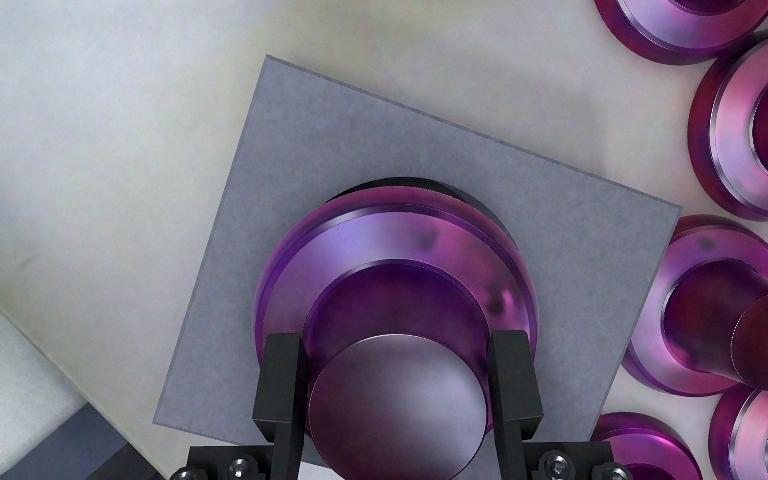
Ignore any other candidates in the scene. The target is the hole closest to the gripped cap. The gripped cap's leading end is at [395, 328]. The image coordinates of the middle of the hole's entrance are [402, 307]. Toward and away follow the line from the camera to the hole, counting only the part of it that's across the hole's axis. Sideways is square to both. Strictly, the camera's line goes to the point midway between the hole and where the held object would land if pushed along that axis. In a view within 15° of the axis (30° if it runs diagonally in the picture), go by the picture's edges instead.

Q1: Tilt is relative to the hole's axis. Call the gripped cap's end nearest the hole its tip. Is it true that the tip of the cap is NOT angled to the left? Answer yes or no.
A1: yes
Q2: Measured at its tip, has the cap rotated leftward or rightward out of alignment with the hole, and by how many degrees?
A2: Rightward, 8°
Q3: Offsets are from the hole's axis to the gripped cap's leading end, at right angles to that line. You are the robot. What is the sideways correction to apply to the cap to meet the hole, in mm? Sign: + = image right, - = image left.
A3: +5 mm
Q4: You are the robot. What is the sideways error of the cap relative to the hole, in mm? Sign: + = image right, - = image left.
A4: -5 mm
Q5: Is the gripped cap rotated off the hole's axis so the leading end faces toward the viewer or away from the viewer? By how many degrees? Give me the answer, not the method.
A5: 1 degree toward
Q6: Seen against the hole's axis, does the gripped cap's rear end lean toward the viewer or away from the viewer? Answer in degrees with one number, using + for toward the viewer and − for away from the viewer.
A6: -1
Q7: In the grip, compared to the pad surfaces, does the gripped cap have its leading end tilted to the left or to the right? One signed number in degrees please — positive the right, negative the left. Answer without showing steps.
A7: 0
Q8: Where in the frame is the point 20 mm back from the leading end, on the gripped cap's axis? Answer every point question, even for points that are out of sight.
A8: [396, 359]
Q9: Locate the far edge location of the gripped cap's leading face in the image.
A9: [452, 443]
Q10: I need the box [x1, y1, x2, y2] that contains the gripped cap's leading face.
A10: [253, 186, 538, 454]
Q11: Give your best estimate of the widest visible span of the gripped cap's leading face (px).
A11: 286
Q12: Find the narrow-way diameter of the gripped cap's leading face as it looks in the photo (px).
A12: 267
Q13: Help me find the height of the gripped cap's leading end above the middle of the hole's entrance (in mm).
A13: 18
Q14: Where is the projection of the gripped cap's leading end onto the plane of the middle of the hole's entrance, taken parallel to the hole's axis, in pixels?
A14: [387, 310]
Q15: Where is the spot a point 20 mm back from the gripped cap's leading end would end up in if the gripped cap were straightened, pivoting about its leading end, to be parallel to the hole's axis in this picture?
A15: [406, 353]
